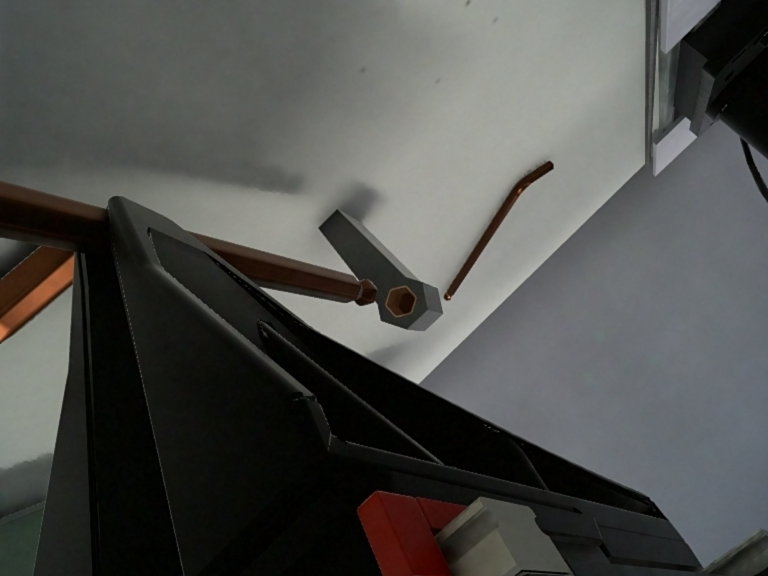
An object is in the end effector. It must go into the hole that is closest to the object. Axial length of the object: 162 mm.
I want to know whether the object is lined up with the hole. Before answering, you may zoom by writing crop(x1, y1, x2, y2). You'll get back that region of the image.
crop(310, 240, 450, 380)
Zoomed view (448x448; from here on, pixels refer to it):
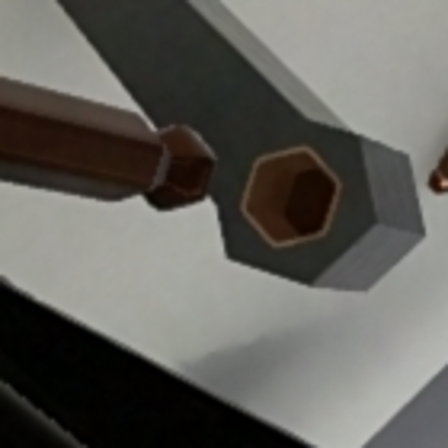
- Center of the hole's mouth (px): [290, 196]
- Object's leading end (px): [193, 173]
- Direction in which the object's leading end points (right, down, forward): [0.48, 0.13, 0.87]
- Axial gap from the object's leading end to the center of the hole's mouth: 25.1 mm
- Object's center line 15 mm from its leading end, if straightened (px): [143, 161]
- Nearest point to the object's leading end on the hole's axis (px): [225, 179]
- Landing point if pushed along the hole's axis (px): [261, 191]
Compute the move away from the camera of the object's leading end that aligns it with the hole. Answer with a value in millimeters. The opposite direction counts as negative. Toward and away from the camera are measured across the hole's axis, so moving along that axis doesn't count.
-3.4
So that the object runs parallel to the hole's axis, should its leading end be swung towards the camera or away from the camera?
Away
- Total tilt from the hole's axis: 12.9 deg
